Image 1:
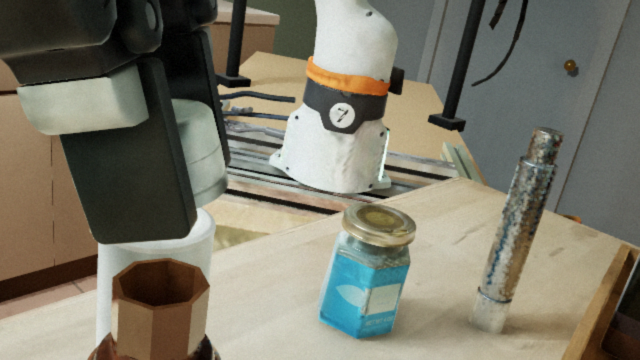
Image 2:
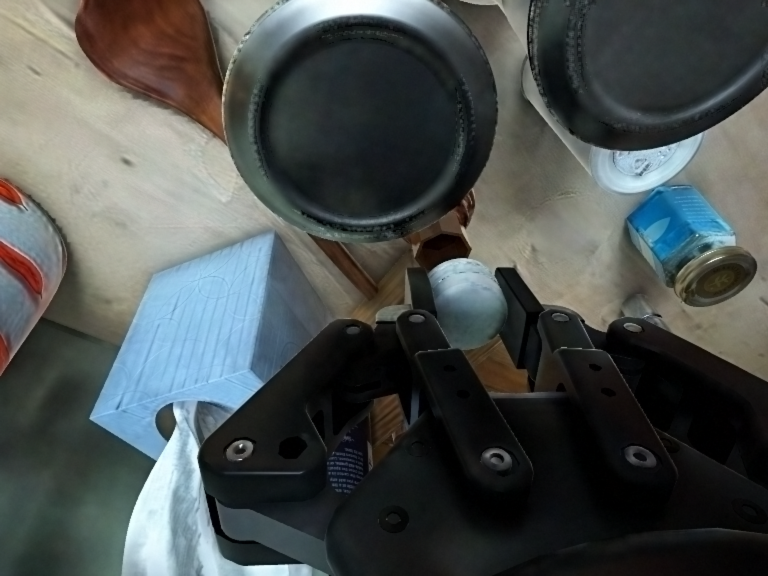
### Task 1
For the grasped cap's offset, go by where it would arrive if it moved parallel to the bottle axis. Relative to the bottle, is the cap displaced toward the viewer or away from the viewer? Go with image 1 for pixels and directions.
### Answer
Away from the viewer
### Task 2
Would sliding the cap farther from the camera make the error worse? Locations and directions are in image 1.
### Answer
Yes
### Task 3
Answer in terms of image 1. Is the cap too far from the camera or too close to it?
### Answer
Too far from the camera, by 1.9 mm.
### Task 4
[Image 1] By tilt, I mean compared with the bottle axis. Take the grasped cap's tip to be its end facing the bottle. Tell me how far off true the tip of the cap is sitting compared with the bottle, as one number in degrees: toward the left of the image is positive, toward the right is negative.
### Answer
-14°
